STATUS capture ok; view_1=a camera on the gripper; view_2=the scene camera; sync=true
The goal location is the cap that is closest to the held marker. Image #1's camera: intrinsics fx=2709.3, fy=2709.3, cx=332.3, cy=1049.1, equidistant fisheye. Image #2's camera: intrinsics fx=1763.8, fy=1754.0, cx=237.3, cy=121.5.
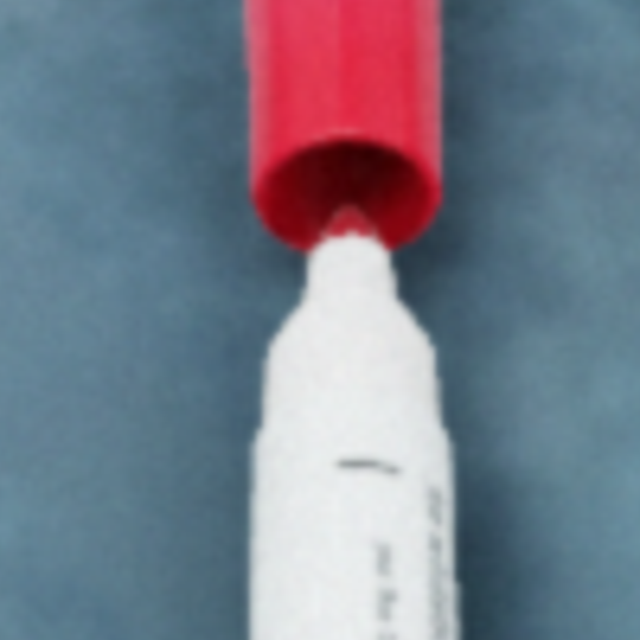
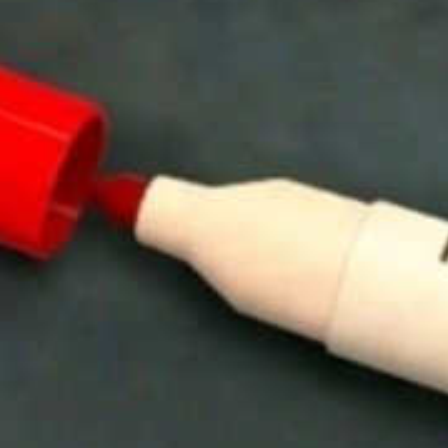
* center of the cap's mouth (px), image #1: [347, 198]
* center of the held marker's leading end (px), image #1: [349, 213]
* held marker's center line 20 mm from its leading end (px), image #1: [351, 391]
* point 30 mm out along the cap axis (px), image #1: [354, 490]
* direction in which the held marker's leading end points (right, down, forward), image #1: [0.00, -0.87, 0.49]
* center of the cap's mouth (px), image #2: [73, 183]
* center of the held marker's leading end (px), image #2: [91, 188]
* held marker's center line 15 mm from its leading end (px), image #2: [239, 238]
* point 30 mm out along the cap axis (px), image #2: [373, 296]
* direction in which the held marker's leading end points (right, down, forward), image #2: [-0.93, -0.29, 0.23]
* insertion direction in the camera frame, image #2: [-0.93, -0.34, 0.17]
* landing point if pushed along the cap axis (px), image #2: [74, 182]
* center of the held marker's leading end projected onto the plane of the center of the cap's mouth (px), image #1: [348, 197]

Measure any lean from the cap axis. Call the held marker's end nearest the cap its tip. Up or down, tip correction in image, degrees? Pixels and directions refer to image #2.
Up 2°

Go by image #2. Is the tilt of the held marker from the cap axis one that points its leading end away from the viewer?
yes
